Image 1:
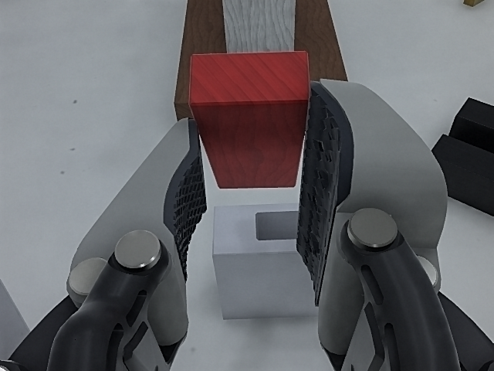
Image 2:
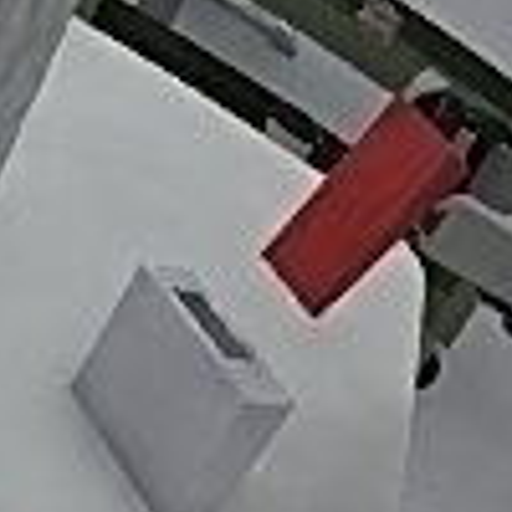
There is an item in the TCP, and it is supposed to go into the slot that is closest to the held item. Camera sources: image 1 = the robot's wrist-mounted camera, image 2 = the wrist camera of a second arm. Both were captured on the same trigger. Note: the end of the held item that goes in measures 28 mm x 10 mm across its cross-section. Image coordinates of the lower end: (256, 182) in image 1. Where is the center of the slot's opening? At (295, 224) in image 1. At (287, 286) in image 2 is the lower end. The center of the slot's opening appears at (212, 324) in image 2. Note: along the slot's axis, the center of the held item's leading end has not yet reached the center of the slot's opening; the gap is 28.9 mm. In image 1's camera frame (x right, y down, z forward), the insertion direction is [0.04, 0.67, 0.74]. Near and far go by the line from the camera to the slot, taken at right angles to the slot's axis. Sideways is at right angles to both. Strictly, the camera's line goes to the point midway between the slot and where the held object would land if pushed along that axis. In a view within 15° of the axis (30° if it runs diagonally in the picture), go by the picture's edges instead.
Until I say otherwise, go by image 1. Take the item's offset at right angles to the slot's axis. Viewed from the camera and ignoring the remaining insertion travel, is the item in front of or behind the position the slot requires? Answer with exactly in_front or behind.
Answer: in_front

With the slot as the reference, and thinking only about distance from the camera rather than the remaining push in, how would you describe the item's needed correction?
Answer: Further from the camera

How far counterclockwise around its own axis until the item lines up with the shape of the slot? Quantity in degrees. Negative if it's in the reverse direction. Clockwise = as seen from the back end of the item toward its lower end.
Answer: 2

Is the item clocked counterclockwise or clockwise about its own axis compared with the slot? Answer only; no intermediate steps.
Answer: Clockwise

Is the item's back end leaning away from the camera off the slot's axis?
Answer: No

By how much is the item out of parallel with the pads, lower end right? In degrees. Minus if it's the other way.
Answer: 1

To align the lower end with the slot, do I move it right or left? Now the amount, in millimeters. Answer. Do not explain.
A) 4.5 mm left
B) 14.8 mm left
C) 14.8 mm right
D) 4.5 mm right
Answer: C

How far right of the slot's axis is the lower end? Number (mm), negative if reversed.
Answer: -14.8
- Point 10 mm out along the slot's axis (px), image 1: (296, 209)
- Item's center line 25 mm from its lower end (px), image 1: (254, 153)
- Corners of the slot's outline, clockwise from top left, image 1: (255, 212), (332, 209), (337, 237), (256, 240)
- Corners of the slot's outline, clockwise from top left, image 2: (170, 287), (199, 291), (254, 361), (225, 359)
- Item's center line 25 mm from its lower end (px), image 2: (341, 230)
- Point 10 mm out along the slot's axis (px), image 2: (227, 300)
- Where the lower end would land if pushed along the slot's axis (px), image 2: (241, 358)
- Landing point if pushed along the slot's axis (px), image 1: (258, 229)

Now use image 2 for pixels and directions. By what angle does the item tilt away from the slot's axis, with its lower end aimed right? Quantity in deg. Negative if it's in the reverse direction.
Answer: -12

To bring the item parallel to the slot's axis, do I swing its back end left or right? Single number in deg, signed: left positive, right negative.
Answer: 12
